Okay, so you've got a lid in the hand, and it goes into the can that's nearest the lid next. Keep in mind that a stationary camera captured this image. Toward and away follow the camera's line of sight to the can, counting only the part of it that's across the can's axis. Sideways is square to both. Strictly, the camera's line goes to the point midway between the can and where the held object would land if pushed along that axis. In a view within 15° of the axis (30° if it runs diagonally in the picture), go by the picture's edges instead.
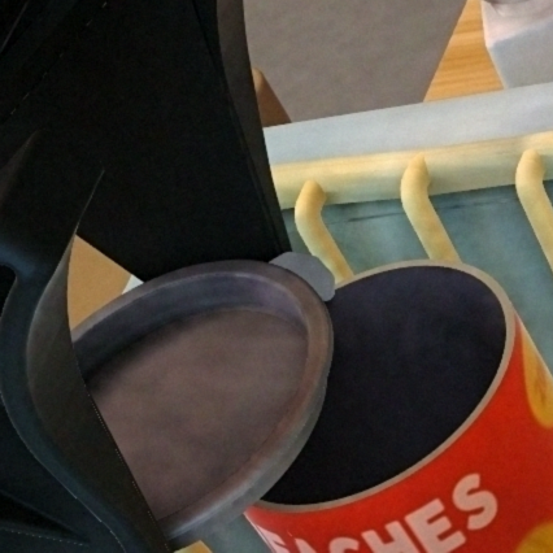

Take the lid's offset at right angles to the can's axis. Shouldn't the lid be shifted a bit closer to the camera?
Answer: No
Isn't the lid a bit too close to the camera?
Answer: Yes
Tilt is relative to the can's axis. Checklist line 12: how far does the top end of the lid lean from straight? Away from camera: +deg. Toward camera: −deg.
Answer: -2°
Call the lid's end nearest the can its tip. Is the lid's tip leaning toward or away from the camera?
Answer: It's leaning away from the camera.
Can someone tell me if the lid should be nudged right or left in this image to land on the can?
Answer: It should be nudged right.
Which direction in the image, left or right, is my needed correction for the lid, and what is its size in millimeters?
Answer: Right, 31.4 mm
